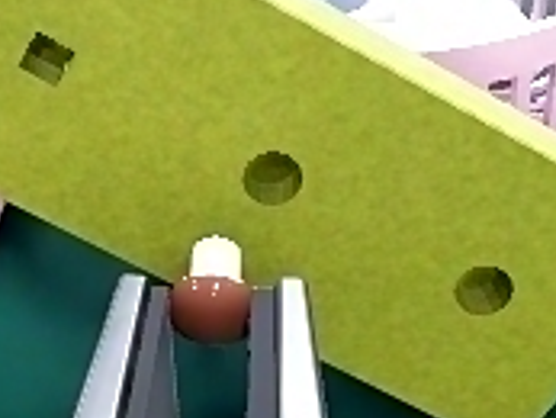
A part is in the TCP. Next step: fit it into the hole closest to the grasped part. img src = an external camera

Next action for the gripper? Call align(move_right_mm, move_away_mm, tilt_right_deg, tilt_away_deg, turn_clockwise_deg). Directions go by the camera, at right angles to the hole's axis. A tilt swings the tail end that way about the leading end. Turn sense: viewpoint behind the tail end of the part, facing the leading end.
align(9.7, 2.2, 5, -13, 0)
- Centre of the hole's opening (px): (272, 179)
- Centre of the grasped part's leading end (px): (216, 254)
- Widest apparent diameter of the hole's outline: 60 px
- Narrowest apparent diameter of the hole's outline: 53 px
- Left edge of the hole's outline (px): (242, 181)
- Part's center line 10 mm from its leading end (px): (212, 313)
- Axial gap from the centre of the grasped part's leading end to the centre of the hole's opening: 23.5 mm
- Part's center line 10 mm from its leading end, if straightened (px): (218, 299)
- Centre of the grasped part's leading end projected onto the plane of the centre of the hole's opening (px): (213, 172)
